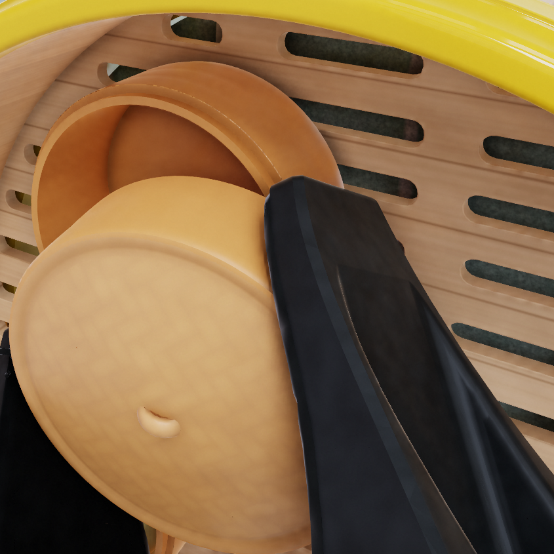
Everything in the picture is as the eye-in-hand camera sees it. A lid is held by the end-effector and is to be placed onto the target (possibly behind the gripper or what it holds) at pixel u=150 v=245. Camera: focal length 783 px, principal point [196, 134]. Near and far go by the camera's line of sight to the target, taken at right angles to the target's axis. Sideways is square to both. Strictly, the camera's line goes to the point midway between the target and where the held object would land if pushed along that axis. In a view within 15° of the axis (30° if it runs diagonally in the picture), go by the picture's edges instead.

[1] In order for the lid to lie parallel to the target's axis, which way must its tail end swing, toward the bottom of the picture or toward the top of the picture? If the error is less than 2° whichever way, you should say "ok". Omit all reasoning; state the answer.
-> up

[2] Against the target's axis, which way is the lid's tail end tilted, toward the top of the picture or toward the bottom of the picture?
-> down

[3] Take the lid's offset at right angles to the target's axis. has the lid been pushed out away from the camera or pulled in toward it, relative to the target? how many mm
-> pulled in toward the camera, 5 mm
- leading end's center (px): [215, 335]
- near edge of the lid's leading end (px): [333, 243]
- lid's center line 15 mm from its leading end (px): [177, 392]
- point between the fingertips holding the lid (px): [165, 273]
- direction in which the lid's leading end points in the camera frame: [0.42, -0.39, 0.82]
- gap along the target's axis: 8 mm
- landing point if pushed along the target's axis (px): [236, 313]
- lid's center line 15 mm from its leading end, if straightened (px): [170, 382]
